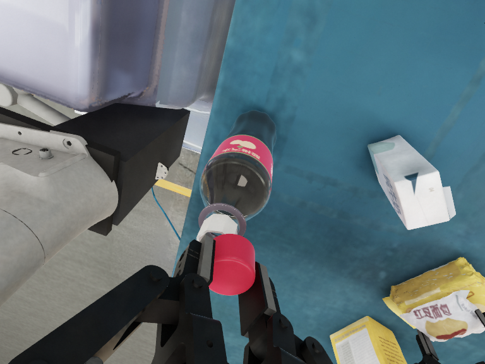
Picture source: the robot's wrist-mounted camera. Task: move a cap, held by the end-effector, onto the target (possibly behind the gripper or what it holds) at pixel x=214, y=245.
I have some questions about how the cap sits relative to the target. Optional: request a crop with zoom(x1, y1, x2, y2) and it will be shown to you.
zoom(170, 200, 290, 320)
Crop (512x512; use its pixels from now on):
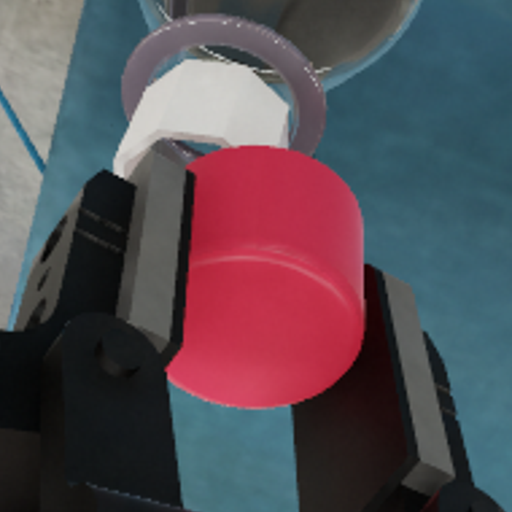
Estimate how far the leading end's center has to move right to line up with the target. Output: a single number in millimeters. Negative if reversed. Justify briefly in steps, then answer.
Leading end at [259, 227], target at [191, 194]
Gap along the axis ≈ 2.3 mm
Pushed straight on, it lands at [262, 216]
Its miss has a component of 74.1 px right
Scale that way ≈ 6.78 px/mm
Offset = 74.1 / 6.78 = 10.9 mm
=> -10.9
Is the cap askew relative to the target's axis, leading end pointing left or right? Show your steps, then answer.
Leading end at [259, 227]
20 mm back along its center line: [249, 334]
If it were straight, that would be at [230, 334]
The difference has a component of 17.5 px right
At about 7.66 px/mm, that's 17.5 / 7.66 = 2.3 mm
Its back end leans asin(2.3 / 20) = 7° that way, so its leading end points left
=> Left
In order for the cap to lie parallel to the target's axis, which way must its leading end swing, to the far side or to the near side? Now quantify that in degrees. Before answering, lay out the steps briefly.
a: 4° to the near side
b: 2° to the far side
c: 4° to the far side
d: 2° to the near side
Leading end at [259, 227]
20 mm back along its center line: [249, 334]
If it were straight, that would be at [230, 334]
The difference has a component of 4.3 px to the near side
At about 5.32 px/mm, that's 4.3 / 5.32 = 0.8 mm
Its back end leans asin(0.8 / 20) = 2° that way, so its leading end points to the far side
=> d
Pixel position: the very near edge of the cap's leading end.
[284, 148]
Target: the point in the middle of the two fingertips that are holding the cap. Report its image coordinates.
[244, 292]
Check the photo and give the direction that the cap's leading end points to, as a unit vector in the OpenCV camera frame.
[0.03, -0.47, 0.88]
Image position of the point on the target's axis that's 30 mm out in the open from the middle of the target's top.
[134, 356]
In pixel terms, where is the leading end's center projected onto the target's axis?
[187, 205]
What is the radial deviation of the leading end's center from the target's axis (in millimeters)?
10.9 mm
